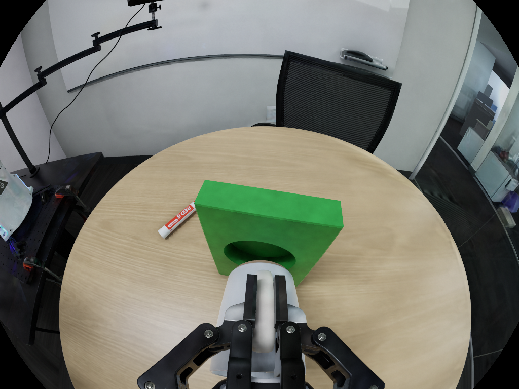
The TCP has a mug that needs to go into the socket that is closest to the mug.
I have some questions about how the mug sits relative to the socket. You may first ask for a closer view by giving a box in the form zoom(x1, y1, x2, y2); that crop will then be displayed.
zoom(140, 179, 350, 389)
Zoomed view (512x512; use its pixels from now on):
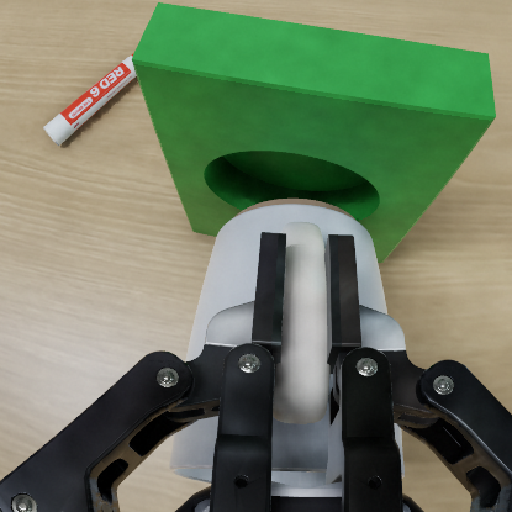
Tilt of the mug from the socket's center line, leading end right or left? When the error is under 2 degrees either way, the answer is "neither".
Left
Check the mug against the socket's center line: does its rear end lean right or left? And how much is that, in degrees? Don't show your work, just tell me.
6 degrees right
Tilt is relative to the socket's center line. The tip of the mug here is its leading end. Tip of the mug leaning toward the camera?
No
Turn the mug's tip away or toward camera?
toward
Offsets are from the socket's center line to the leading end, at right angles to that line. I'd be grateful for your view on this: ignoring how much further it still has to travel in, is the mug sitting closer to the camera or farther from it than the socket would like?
farther
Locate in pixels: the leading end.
[294, 239]
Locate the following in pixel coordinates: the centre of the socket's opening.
[290, 194]
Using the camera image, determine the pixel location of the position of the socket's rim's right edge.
[378, 207]
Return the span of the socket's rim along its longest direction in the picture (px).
177
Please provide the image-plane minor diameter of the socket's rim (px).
70
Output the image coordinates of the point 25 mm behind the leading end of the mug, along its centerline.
[293, 281]
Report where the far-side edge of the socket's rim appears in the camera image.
[286, 223]
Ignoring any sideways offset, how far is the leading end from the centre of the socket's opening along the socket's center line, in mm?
12.2 mm
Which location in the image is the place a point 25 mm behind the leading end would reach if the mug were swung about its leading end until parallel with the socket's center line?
[286, 285]
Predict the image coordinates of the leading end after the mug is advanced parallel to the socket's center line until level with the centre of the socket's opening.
[298, 218]
